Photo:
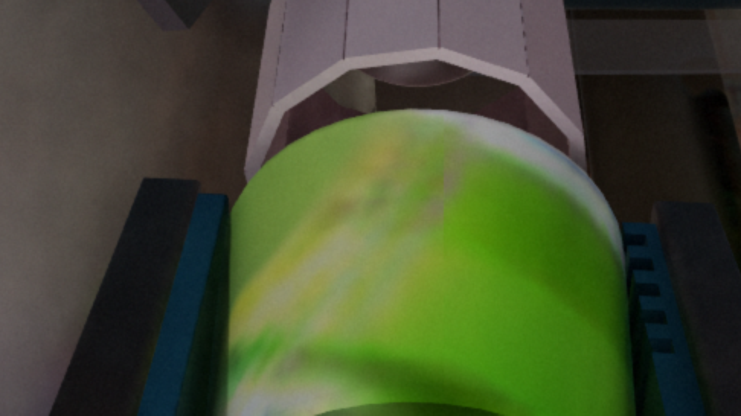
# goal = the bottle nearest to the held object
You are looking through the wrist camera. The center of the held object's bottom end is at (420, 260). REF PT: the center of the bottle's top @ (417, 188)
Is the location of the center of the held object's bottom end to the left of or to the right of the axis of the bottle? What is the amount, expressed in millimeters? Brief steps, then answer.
Leading end at (420, 260), bottle at (417, 188)
Gap along the axis ≈ 2.3 mm
Pushed straight on, it lands at (421, 244)
Its miss has a component of 4.0 px to the right
Scale that way ≈ 9.84 px/mm
Offset = 4.0 / 9.84 = 0.4 mm
Answer: 0.4 mm right
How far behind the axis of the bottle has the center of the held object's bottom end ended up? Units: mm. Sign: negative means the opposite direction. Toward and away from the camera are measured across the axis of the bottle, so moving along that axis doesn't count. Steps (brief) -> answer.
Leading end at (420, 260), bottle at (417, 188)
Gap along the axis ≈ 2.3 mm
Pushed straight on, it lands at (421, 244)
Its miss has a component of 56.0 px away from the viewer
Scale that way ≈ 7.26 px/mm
Offset = 56.0 / 7.26 = 7.7 mm
Answer: 7.7
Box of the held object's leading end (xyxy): [223, 104, 622, 390]
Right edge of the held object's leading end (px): (622, 264)
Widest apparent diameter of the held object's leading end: 399 px
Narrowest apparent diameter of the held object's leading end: 286 px
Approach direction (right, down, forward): [0.07, -0.60, 0.79]
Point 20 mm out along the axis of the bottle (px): (415, 337)
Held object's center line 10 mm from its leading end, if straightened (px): (420, 333)
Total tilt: 0 deg
